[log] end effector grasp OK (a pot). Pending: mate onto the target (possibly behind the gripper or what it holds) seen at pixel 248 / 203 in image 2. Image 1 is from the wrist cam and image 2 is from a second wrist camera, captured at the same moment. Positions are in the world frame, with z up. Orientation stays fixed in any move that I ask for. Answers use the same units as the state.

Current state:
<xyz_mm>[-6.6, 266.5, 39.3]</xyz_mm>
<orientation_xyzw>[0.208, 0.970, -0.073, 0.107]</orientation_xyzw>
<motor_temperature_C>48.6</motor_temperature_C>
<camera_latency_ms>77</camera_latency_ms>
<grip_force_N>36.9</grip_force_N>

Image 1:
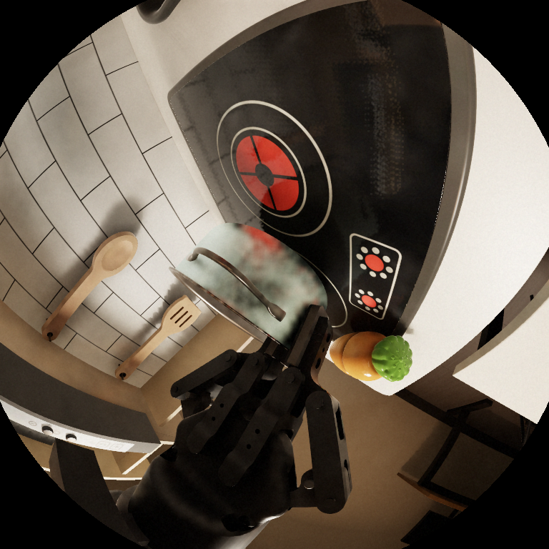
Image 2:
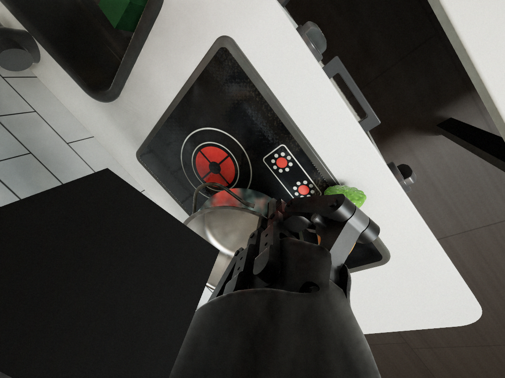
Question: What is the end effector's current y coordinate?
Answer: 266.5 mm
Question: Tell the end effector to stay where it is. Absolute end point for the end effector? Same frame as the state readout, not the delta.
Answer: [-6.6, 266.5, 39.3]
